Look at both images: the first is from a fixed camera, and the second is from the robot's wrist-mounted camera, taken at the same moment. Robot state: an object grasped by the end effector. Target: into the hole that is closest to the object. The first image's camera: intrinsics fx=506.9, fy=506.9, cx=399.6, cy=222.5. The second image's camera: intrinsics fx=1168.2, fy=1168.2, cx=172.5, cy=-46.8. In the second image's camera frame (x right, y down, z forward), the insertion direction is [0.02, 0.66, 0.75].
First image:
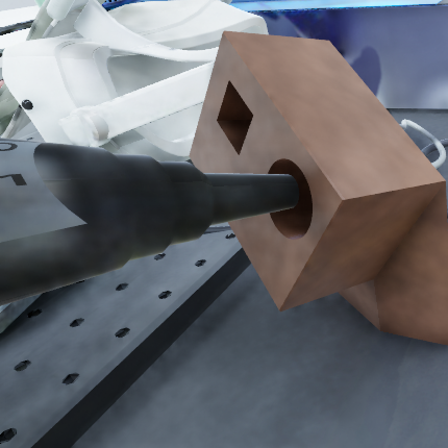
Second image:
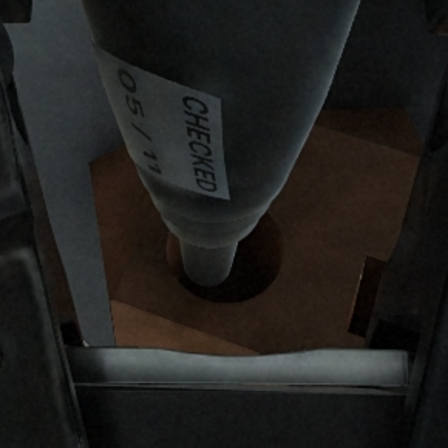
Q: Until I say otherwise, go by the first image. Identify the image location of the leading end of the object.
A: (289, 191)
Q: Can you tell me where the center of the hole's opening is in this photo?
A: (287, 199)
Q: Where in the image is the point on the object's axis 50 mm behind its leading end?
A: (102, 210)
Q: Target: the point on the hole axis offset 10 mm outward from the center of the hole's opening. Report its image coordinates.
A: (259, 204)
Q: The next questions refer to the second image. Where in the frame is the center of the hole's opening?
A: (225, 247)
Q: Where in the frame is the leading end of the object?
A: (207, 263)
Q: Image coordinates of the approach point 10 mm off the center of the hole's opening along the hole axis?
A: (225, 225)
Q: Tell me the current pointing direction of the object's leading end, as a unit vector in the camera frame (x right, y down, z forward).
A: [0.01, 0.62, 0.79]
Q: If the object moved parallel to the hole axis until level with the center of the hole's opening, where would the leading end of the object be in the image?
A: (207, 269)
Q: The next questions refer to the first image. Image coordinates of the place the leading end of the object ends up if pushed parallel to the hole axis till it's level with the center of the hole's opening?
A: (297, 190)
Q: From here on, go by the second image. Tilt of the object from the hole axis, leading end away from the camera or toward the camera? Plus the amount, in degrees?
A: Away, 3 degrees
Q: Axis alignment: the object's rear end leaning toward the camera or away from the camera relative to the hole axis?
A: Toward
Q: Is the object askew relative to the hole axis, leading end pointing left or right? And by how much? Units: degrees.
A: 0 degrees
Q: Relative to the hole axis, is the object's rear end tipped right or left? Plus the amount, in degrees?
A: 0 degrees
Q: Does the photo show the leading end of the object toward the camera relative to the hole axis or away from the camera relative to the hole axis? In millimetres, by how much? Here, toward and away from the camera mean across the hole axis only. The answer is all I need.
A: Toward, 5.3 mm
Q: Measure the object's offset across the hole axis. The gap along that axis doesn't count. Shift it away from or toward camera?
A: Away
